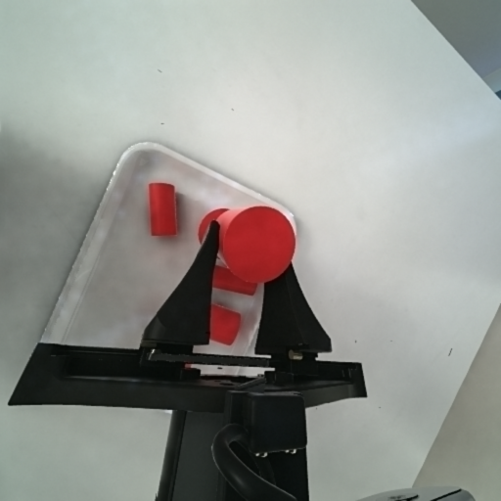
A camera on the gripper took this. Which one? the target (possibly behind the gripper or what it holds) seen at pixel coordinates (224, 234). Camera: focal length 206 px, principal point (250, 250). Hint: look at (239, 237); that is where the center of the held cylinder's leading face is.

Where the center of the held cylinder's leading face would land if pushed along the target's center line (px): (235, 236)
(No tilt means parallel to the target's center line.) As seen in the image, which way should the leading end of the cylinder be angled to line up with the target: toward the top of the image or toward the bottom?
bottom
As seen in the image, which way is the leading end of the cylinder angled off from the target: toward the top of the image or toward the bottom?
top
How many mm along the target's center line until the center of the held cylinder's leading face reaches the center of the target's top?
Unclear when looking along the axis: about 14 to 34 mm. A side view would settle it.
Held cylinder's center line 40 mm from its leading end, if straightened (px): (249, 237)
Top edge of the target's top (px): (224, 208)
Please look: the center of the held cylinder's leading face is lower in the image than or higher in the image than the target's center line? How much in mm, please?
Lower, 2.3 mm
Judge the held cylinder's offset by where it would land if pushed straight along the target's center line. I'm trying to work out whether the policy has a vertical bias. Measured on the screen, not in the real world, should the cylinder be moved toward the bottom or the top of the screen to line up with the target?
Top
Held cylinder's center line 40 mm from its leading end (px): (256, 243)
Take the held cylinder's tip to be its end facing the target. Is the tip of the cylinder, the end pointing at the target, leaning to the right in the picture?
No
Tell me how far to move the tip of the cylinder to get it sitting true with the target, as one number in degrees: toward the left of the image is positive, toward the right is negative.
-6°
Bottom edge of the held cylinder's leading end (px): (238, 264)
